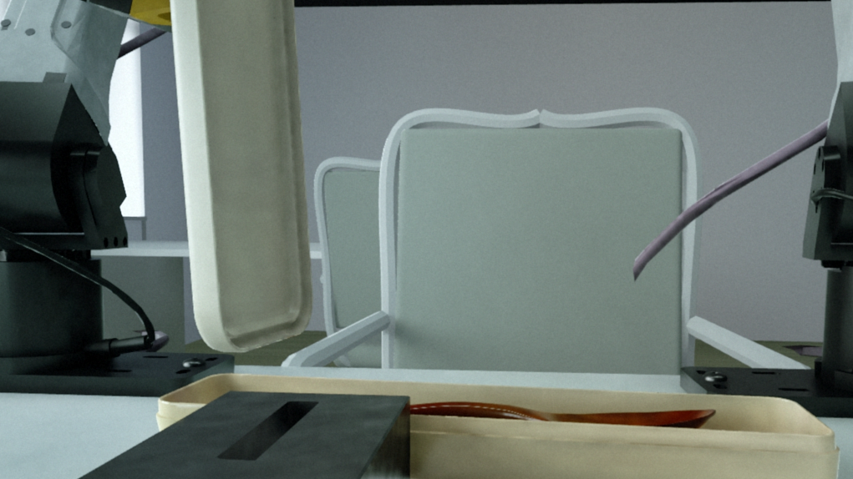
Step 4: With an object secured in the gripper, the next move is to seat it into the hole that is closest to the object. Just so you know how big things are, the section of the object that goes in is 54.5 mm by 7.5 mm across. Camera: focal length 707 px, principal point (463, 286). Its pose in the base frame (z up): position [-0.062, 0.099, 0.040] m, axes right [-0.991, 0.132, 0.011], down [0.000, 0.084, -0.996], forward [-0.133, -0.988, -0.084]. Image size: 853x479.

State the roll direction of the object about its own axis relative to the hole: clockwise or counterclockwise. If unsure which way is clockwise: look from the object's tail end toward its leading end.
clockwise

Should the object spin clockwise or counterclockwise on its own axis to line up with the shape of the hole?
counterclockwise

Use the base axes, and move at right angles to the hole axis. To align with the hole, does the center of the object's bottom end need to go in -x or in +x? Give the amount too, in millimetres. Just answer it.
-x, 3 mm

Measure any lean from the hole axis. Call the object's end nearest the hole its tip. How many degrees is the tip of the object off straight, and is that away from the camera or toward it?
2°, toward the camera

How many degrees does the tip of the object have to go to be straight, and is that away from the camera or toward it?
2°, away from the camera

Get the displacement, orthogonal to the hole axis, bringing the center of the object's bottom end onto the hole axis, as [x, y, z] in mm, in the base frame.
[-2.8, 0.5, 0.0]

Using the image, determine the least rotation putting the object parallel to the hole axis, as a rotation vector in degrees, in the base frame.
[-1, -3, 0]

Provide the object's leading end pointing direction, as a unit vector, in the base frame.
[-0.06, 0.02, -1.00]

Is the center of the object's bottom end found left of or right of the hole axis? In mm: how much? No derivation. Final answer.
left, 3 mm

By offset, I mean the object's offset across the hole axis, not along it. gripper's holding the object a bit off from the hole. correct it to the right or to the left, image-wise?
to the right

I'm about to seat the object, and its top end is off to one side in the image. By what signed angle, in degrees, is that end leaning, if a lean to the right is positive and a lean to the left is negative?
-3°
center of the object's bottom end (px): (263, 342)
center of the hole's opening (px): (274, 426)
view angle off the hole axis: 74°
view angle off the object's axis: 82°
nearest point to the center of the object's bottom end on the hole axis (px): (273, 343)
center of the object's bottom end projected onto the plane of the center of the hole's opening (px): (264, 426)
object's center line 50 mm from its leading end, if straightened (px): (261, 159)
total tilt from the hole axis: 4°
